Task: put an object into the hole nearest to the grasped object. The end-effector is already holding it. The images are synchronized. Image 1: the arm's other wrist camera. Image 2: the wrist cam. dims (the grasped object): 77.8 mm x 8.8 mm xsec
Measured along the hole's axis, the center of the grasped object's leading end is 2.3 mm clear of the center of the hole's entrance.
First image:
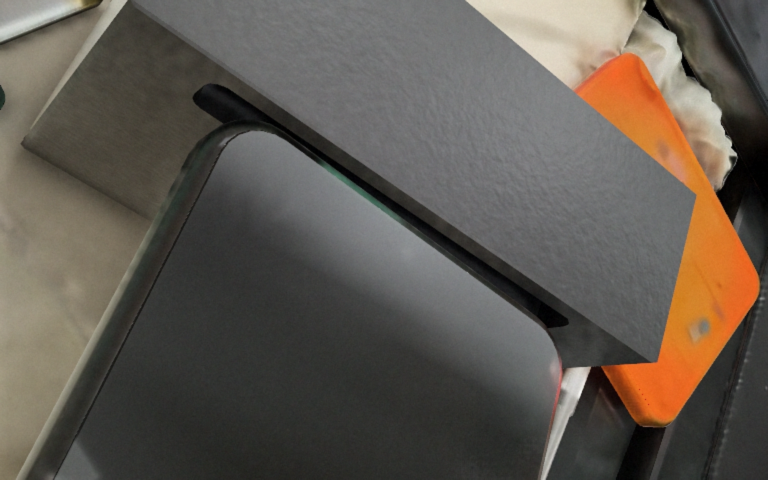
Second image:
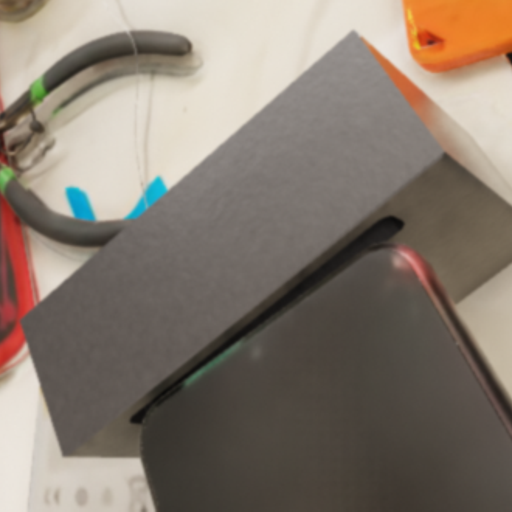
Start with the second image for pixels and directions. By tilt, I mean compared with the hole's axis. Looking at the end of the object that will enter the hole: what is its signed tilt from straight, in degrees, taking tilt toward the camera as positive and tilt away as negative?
-5°

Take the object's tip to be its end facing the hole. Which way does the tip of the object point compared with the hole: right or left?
Right

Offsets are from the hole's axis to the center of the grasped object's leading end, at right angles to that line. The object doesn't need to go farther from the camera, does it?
Yes, it does.

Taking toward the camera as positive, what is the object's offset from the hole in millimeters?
3.4 mm

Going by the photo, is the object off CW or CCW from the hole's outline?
It's off 2° CW.
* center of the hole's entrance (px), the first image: [397, 221]
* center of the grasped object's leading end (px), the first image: [410, 234]
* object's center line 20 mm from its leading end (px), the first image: [374, 338]
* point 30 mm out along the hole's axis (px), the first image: [333, 381]
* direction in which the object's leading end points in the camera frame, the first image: [0.30, -0.82, 0.49]
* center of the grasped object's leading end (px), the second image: [265, 328]
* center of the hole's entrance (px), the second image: [262, 326]
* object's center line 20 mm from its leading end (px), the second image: [299, 408]
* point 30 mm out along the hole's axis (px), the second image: [323, 447]
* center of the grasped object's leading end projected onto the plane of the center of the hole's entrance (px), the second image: [260, 319]
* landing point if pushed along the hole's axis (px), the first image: [414, 223]

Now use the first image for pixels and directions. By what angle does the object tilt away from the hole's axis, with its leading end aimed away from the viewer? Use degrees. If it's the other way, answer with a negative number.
5

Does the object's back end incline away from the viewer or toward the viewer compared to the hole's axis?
toward
